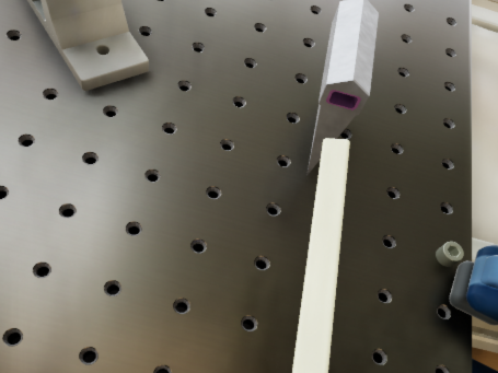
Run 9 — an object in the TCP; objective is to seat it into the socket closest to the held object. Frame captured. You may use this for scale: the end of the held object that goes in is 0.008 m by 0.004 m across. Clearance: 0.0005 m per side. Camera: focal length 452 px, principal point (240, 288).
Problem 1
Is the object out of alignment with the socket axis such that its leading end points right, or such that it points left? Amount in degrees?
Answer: 1° left
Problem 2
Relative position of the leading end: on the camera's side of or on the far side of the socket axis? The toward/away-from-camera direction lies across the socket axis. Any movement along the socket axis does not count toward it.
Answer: camera's side
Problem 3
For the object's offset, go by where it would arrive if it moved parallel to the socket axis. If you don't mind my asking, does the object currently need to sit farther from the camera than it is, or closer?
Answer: farther
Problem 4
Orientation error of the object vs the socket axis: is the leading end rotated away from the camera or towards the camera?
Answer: away
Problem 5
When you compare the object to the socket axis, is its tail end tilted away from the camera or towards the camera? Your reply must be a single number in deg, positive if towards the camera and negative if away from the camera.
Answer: 4
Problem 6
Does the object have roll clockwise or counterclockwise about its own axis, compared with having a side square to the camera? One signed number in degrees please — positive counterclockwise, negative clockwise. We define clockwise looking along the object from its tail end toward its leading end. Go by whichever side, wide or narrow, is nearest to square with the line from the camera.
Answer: 0
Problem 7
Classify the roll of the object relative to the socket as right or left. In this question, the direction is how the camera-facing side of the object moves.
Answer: left
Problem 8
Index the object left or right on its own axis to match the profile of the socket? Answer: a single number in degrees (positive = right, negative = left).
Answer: 15
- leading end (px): (336, 142)
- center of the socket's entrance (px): (343, 100)
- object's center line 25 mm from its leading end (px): (328, 207)
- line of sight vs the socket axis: 42°
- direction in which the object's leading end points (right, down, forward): [0.18, -0.87, 0.46]
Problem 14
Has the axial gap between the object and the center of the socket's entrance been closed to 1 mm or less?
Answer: no
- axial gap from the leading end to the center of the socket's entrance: 27.0 mm
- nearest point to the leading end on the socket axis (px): (334, 161)
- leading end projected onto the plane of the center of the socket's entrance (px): (345, 79)
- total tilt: 4°
